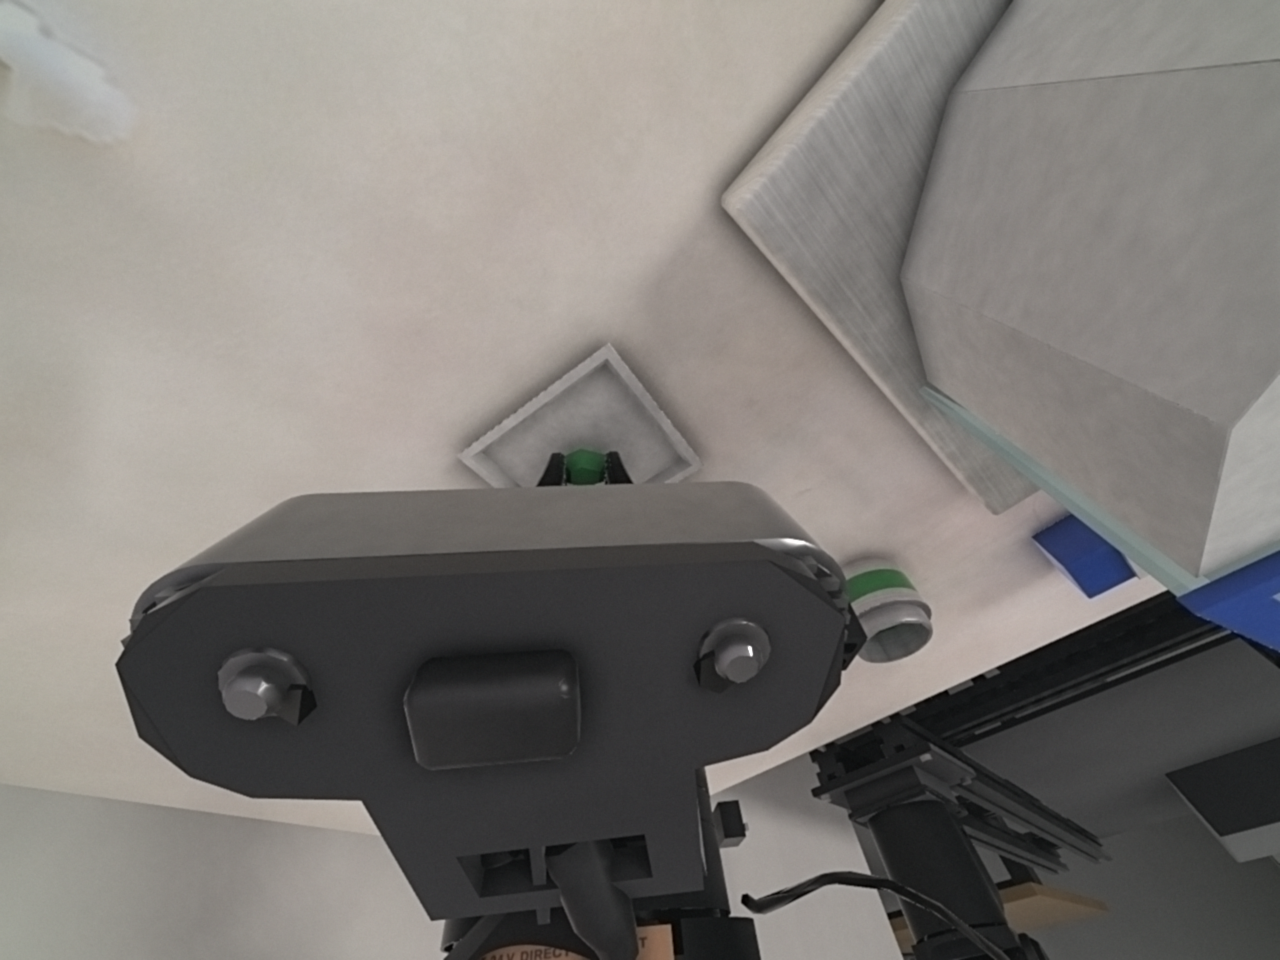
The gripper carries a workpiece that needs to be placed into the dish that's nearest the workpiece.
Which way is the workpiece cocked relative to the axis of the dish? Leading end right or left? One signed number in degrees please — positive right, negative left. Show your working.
Leading end at [585, 461]
10 mm back along its center line: [584, 473]
If it were straight, that would be at [584, 475]
The difference has a component of 0.1 px left
At about 2.37 px/mm, that's 0.1 / 2.37 = 0.0 mm
Its back end leans asin(0.0 / 10) = 0° that way
Answer: 0
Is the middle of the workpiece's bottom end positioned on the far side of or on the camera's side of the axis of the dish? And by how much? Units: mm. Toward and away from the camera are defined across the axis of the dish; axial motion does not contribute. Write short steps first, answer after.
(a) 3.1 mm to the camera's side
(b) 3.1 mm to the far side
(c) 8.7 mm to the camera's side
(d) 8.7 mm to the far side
Leading end at [585, 461], dish at [584, 461]
Gap along the axis ≈ 4.6 mm
Pushed straight in, it lands at [585, 456]
Its miss has a component of 5.6 px towards the camera
Scale that way ≈ 1.82 px/mm
Offset = 5.6 / 1.82 = 3.1 mm
Answer: a
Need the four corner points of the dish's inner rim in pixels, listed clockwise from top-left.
[470, 457], [606, 358], [692, 465], [568, 539]
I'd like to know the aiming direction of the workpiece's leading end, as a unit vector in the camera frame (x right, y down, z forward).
[-0.09, -0.54, 0.83]
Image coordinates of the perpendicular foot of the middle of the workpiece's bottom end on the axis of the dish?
[584, 467]
